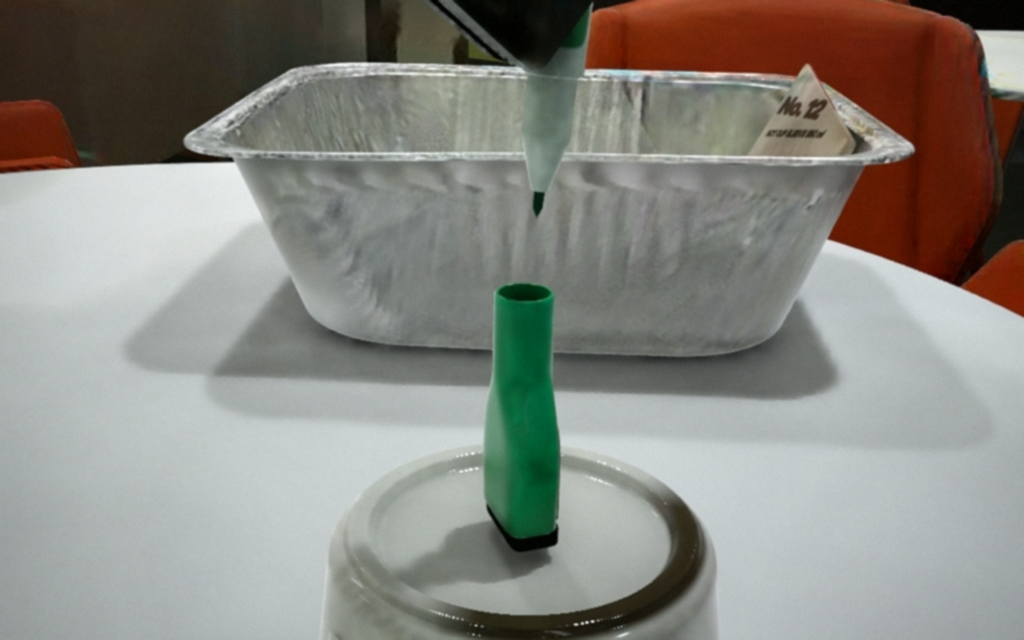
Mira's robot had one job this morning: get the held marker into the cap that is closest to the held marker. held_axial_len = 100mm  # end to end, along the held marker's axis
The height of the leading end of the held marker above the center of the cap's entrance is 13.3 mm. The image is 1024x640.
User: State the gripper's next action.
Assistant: Swing the held marker's back end 5° to the left and 3° toward the viewer, pivoting on its lower end. Move the held marker 1.7 mm to the left. Then push it straight in.

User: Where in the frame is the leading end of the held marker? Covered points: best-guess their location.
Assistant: (536, 218)

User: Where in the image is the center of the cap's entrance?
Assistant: (524, 292)

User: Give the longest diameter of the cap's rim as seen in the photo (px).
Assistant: 53

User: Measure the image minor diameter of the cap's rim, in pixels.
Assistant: 17

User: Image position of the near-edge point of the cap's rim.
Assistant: (524, 301)

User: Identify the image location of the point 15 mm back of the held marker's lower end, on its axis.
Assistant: (546, 132)

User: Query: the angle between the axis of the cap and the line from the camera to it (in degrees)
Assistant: 71

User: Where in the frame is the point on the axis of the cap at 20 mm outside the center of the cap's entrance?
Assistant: (527, 181)

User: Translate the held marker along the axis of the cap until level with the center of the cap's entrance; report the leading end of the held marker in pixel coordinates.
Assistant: (534, 291)

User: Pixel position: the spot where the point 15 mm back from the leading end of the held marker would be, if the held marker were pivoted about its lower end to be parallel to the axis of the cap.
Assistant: (538, 132)
